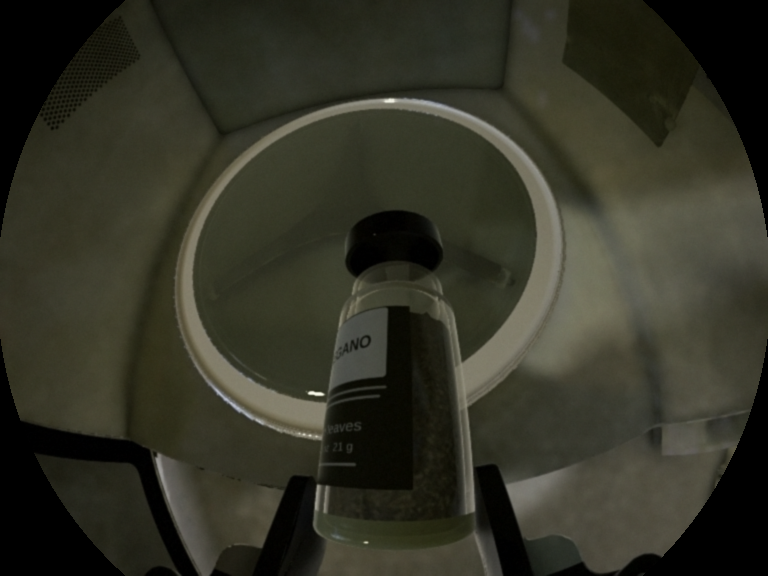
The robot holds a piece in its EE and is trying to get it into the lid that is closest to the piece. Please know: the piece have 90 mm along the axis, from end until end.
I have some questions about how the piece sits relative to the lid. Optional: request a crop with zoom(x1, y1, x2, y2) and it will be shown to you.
zoom(240, 156, 660, 576)
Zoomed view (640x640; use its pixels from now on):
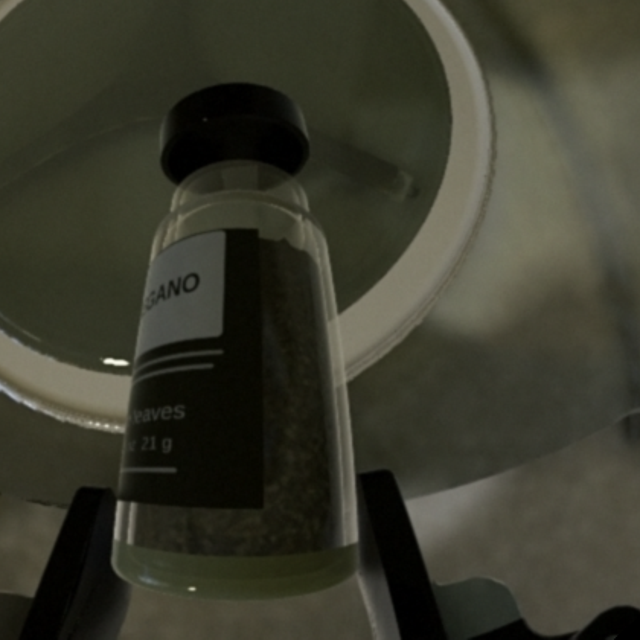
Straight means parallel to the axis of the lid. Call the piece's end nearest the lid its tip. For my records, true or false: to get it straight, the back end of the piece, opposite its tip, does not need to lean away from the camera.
False
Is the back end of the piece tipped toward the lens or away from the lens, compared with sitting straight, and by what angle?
Toward the lens, 17°
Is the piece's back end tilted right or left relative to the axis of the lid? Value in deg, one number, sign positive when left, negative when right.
4
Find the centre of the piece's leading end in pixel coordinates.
[239, 211]
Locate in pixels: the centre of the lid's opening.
[235, 162]
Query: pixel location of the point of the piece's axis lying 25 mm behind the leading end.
[239, 289]
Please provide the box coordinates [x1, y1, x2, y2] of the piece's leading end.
[172, 159, 307, 252]
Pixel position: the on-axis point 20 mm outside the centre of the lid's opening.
[242, 223]
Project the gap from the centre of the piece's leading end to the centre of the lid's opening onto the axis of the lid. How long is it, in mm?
16.5 mm
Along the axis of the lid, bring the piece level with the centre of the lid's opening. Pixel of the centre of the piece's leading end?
[234, 161]
